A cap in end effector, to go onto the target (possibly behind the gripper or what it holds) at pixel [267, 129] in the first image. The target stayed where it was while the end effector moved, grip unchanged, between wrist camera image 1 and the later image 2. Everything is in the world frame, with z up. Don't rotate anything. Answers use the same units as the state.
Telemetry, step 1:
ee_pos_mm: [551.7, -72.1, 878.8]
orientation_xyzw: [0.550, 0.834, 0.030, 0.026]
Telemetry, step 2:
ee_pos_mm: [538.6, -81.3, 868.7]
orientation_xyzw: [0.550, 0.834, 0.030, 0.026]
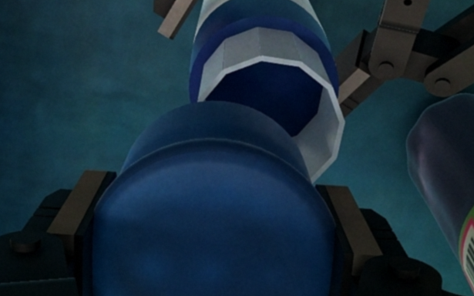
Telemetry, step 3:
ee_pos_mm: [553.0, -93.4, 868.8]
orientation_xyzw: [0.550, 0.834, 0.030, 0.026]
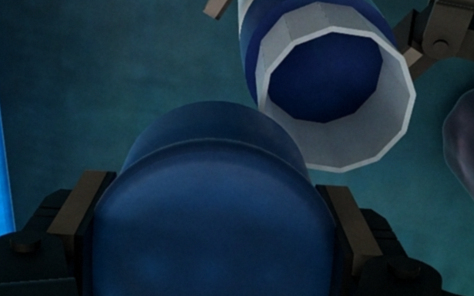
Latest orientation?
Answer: [0.550, 0.834, 0.030, 0.026]

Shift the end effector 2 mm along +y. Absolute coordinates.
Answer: [553.0, -91.4, 868.8]
